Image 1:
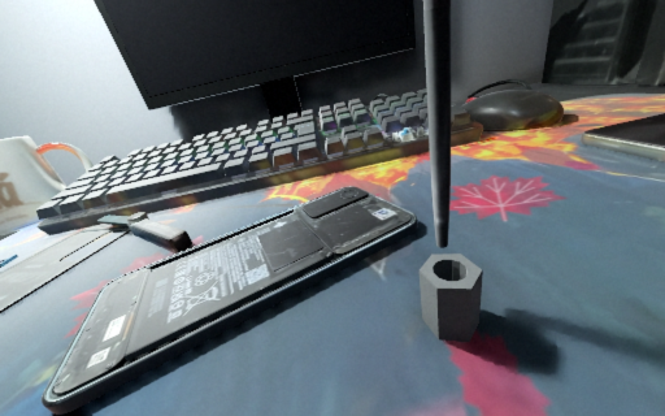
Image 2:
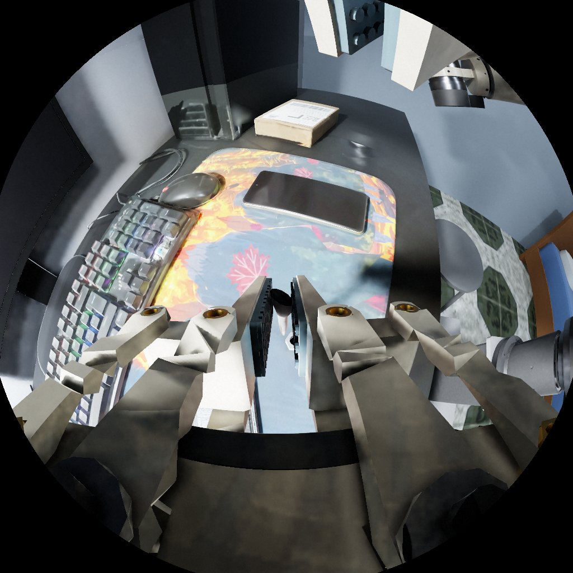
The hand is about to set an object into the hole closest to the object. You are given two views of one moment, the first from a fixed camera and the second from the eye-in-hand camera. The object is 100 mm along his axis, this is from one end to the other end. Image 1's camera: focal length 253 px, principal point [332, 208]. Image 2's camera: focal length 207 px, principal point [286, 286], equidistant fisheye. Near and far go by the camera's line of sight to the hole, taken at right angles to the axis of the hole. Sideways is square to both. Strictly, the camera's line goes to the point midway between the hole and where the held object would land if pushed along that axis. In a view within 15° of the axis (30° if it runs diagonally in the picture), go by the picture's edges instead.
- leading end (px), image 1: [441, 244]
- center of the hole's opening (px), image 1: [449, 269]
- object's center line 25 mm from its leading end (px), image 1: [440, 174]
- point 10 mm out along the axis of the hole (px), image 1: [449, 241]
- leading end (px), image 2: [283, 333]
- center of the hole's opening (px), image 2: [294, 340]
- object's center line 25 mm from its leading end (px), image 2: [283, 328]
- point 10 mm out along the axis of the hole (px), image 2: [295, 338]
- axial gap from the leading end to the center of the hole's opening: 0.5 mm
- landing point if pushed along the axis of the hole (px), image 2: [283, 333]
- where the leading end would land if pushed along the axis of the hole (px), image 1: [441, 245]
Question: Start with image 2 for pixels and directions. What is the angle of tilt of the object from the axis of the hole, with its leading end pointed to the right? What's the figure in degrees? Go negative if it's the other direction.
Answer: 0
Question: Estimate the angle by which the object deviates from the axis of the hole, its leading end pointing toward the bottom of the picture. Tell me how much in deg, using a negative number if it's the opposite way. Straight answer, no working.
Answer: 0
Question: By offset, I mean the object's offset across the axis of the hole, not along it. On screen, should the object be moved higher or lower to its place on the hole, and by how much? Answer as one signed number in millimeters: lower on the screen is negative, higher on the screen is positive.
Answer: -6.1 mm
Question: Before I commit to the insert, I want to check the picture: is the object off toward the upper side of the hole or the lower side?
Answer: It's off toward the upper side in the picture.
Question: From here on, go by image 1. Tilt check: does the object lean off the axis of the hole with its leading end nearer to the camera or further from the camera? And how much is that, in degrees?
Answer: 0 deg
